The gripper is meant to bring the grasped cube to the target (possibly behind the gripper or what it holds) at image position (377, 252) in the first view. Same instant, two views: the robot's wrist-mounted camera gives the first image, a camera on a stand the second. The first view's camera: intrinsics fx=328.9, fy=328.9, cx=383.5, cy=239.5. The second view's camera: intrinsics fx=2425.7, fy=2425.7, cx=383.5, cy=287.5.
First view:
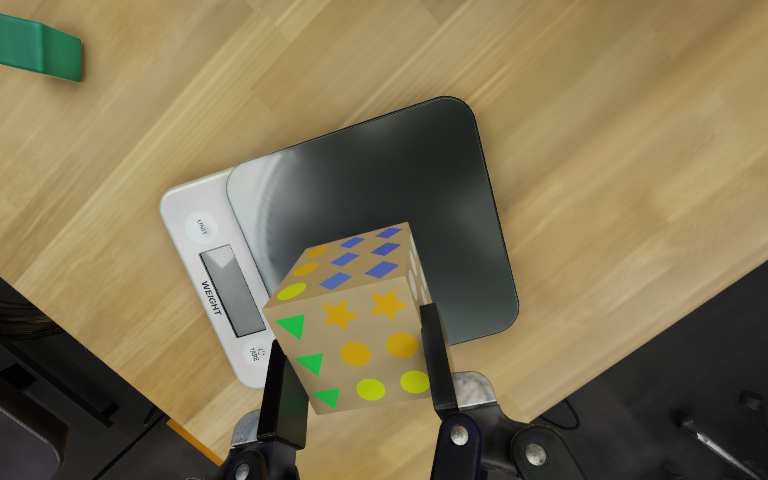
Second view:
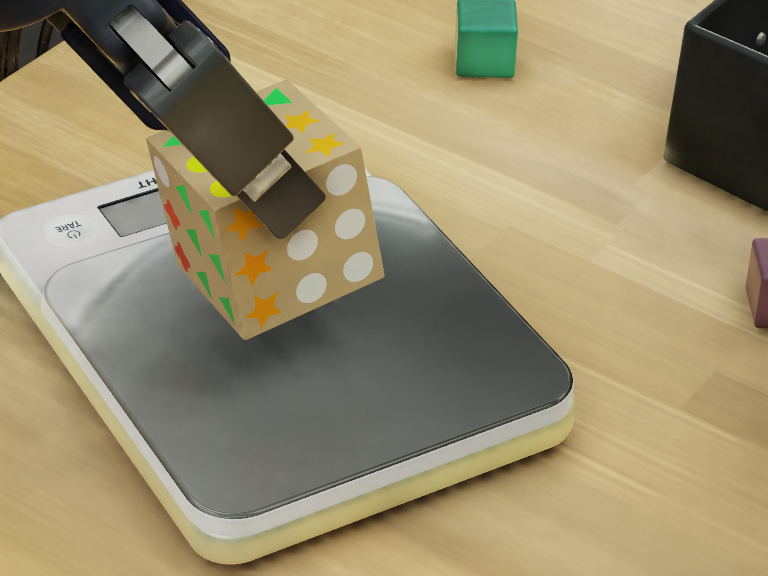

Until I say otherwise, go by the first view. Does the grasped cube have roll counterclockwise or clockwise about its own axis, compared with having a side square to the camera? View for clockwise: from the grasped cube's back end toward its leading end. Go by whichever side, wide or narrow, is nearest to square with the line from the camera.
Counterclockwise
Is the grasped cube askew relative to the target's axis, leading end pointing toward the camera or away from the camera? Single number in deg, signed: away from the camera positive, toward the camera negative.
-10
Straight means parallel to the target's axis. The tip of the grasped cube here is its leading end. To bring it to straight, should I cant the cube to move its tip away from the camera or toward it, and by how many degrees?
Tip away from the camera, 10°
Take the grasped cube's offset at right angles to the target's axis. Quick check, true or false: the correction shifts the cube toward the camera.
True
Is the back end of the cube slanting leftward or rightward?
It slants leftward.
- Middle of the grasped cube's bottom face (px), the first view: (372, 281)
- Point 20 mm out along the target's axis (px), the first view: (376, 262)
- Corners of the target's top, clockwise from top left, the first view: (214, 170), (468, 85), (526, 327), (305, 386)
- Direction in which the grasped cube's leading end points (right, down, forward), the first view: [0.08, -0.39, 0.92]
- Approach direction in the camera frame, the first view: [0.02, -0.23, 0.97]
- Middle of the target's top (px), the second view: (303, 330)
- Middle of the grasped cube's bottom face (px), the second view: (279, 271)
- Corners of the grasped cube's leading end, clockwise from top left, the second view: (177, 265), (312, 205), (385, 277), (244, 341)
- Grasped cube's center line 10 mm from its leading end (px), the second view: (274, 248)
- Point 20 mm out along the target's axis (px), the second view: (304, 287)
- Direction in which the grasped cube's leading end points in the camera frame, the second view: [0.14, 0.79, 0.60]
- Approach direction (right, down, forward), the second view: [-0.03, 0.78, 0.63]
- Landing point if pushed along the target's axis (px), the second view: (279, 330)
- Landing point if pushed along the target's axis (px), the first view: (374, 265)
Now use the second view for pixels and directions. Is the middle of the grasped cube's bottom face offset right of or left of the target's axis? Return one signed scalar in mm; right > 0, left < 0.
-8.7
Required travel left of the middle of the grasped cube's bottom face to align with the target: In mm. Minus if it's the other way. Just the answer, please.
-8.7
